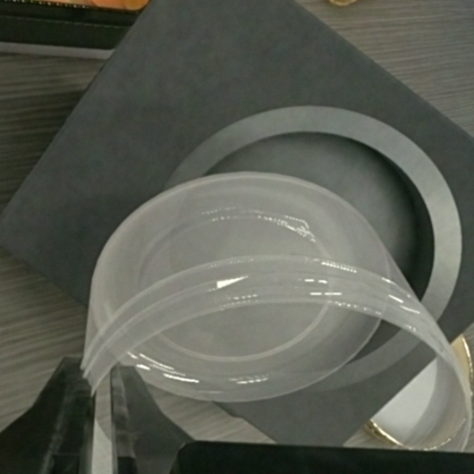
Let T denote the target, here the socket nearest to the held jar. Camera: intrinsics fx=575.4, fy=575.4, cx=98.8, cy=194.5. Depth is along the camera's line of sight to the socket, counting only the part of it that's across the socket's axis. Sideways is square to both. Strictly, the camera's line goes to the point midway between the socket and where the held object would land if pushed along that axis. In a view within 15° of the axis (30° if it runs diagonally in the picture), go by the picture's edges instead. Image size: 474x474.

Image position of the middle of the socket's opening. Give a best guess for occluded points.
(297, 258)
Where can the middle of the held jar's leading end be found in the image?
(233, 286)
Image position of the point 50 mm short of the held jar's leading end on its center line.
(265, 436)
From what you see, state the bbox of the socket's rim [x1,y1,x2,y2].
[169, 131, 434, 372]
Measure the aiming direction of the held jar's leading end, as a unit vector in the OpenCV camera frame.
[0.06, -0.51, 0.86]
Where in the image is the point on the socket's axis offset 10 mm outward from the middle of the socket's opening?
(304, 270)
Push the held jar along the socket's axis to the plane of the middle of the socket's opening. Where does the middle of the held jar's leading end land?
(226, 259)
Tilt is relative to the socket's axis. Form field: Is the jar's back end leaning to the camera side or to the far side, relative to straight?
The back end leans 16° to the far side.
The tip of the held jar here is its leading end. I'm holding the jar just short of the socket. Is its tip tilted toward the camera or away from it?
Toward the camera.
